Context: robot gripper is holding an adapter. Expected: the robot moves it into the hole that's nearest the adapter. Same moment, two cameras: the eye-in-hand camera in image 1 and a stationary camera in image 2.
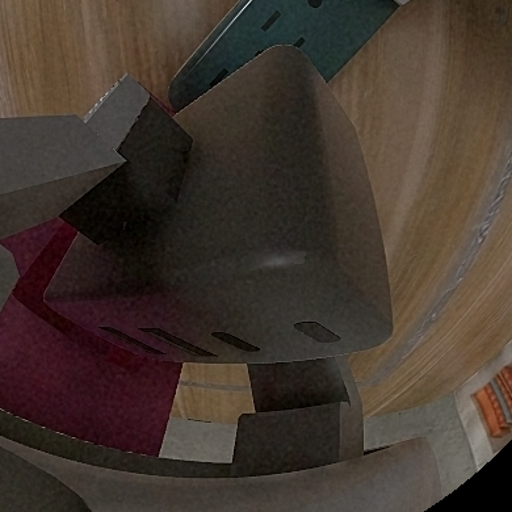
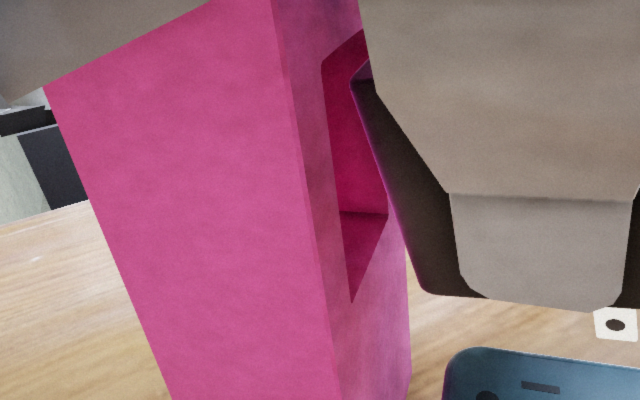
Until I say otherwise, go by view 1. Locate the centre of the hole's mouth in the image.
x=112, y=266
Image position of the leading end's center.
x=129, y=254
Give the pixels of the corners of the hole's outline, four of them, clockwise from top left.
x=98, y=178, x=180, y=242, x=137, y=375, x=9, y=294
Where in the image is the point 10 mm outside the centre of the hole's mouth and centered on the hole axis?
x=133, y=250
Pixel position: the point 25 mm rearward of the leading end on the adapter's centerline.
x=207, y=228
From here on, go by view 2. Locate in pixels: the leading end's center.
x=405, y=159
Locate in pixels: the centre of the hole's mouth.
x=363, y=159
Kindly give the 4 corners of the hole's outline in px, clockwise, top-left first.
x=319, y=61, x=374, y=18, x=388, y=216, x=351, y=305
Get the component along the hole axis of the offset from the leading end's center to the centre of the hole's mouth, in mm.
8.3 mm
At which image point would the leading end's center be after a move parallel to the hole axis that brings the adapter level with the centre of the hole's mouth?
x=363, y=158
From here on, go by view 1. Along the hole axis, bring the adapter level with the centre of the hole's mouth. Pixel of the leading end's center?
x=112, y=266
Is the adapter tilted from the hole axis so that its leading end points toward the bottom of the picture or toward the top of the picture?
up
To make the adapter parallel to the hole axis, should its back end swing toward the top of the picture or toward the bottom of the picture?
up
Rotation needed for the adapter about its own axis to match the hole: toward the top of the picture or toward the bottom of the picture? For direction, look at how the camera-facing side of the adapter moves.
up
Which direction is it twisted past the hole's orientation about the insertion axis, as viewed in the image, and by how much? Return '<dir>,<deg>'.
counterclockwise,6
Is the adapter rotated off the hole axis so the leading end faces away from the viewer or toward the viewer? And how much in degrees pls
away, 8°
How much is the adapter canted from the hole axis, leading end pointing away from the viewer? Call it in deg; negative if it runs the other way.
8
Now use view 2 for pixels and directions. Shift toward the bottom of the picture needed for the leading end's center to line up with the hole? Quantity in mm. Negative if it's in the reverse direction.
0.2
